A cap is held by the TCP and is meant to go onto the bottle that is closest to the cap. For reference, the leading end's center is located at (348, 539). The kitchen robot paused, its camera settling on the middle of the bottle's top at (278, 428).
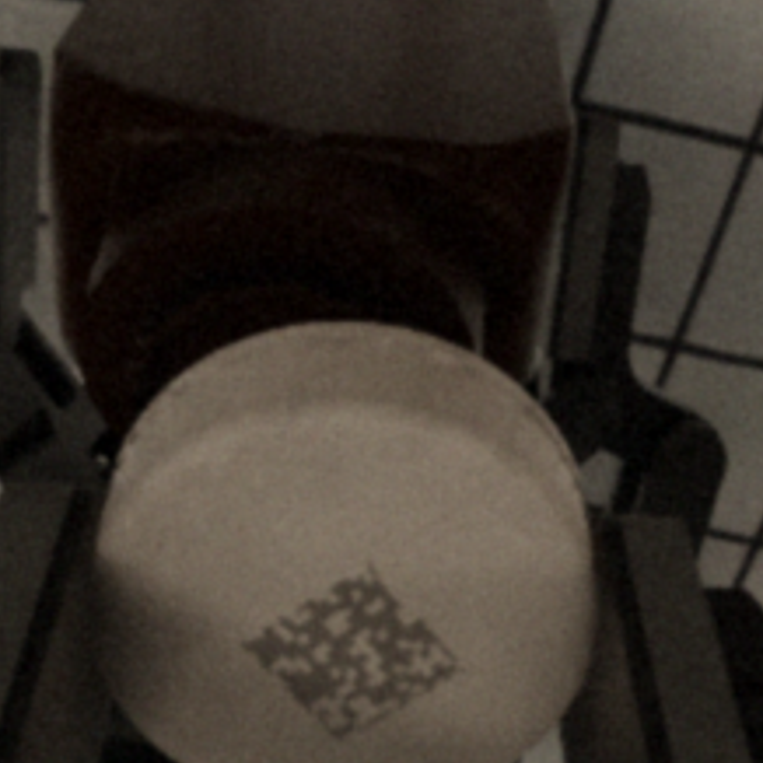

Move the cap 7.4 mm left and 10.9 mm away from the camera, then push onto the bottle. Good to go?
Not yet. Tilt the cap's tail end 4° away from the camera, pivoting on its leading end. Then make that move, and slide it straight on.
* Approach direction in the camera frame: [0.00, -0.61, 0.79]
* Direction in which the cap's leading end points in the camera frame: [-0.02, -0.55, 0.83]
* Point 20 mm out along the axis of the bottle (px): (260, 546)
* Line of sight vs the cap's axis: 33°
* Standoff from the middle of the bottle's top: 31.7 mm
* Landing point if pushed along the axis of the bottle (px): (363, 346)
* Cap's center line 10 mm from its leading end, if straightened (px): (342, 619)
